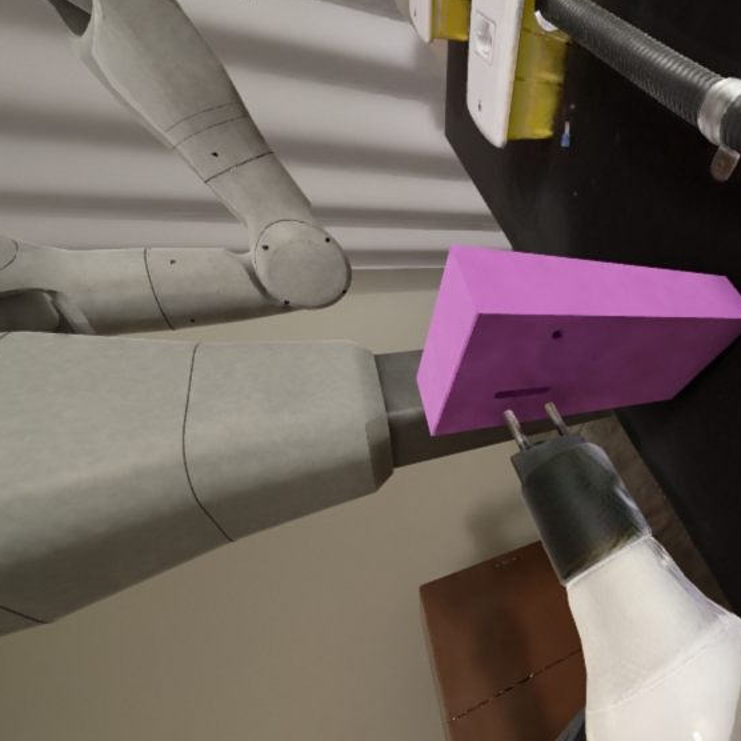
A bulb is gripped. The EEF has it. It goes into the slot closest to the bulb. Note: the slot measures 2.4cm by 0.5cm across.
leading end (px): [528, 408]
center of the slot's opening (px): [523, 392]
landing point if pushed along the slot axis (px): [525, 400]
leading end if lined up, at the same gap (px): [526, 400]
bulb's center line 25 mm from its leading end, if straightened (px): [551, 465]
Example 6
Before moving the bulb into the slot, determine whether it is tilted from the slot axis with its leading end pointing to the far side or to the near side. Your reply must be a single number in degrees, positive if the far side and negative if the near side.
1
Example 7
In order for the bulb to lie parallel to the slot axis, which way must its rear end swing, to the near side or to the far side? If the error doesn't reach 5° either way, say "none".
none
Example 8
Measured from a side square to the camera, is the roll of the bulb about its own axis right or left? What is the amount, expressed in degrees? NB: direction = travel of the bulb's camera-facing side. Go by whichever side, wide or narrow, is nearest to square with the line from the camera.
35° right
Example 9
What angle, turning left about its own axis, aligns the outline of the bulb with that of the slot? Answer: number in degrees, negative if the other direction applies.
2
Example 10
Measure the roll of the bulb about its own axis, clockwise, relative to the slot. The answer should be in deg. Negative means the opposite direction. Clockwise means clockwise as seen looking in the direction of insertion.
2
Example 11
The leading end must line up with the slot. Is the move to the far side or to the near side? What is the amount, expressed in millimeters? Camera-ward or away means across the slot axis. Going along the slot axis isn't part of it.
7 mm to the near side
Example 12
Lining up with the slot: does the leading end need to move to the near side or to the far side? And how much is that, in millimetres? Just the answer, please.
7 mm to the near side
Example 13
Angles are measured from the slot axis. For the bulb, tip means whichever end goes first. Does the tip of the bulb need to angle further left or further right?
Further right
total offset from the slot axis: 7 mm
